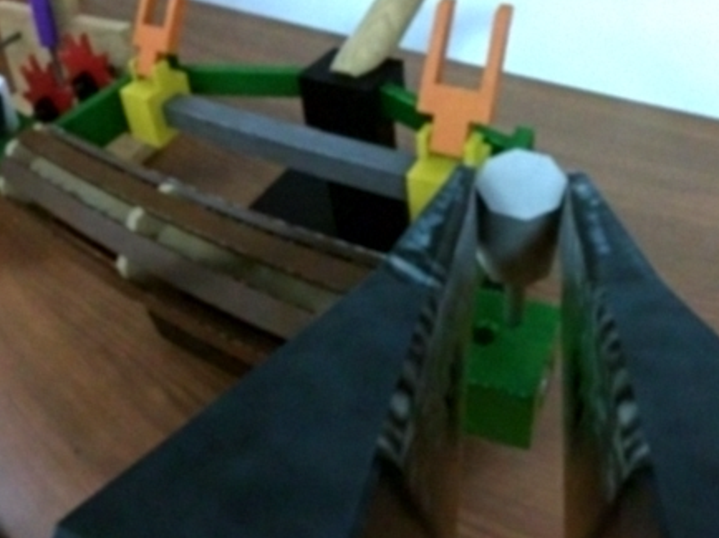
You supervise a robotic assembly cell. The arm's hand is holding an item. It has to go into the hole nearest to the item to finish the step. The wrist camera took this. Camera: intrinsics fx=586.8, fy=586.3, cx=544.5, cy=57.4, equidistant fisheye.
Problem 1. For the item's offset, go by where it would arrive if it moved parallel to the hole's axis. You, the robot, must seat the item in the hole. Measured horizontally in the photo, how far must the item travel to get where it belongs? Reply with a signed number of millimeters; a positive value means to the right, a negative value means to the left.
-6.9 mm
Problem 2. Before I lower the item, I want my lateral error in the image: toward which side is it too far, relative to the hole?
The right.
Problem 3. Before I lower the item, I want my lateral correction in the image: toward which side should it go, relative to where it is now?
The left.
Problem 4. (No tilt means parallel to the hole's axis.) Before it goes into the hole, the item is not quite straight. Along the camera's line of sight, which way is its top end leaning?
Toward the camera
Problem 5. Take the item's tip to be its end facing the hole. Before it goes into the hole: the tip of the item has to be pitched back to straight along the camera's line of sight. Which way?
Toward the lens
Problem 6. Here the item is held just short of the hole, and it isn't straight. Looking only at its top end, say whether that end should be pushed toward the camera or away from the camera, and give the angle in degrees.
Away from the camera, 12°
